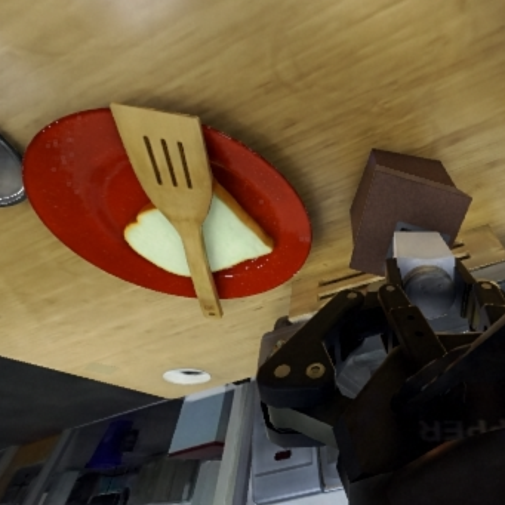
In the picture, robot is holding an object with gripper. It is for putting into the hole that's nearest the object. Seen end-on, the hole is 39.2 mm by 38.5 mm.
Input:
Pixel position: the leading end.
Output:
(414, 252)

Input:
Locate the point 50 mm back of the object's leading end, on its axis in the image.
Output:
(424, 282)

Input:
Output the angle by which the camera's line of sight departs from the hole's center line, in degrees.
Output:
24 deg

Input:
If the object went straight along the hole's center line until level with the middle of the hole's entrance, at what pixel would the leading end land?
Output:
(412, 243)

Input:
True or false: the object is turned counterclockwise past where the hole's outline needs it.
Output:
True

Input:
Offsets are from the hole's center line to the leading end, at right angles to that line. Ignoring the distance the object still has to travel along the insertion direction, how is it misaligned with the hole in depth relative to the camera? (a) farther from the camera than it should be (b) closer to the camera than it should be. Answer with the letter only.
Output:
b

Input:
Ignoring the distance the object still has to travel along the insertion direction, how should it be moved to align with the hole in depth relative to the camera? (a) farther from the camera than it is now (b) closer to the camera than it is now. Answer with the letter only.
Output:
a
